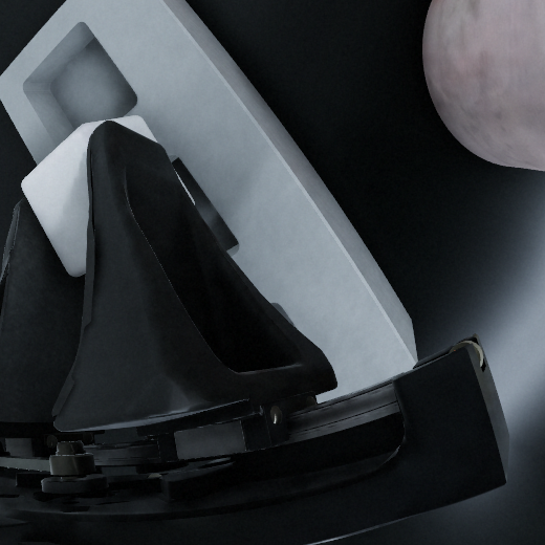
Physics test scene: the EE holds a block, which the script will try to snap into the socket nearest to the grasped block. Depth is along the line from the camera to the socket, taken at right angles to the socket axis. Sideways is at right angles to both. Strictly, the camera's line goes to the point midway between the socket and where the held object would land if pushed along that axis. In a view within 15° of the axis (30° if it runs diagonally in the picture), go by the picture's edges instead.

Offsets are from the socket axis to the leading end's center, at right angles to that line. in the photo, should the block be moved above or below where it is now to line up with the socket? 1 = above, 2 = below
2
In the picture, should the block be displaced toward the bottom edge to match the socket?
Yes
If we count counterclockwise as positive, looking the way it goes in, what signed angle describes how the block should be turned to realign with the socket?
2°
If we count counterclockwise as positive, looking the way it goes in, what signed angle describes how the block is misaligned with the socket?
-2°
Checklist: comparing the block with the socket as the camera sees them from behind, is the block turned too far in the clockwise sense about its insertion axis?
Yes
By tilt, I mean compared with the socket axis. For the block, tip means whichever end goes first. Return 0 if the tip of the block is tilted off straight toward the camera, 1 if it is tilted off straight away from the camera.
0
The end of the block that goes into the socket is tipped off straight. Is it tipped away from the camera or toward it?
toward
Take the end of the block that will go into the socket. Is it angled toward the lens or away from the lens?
Toward the lens
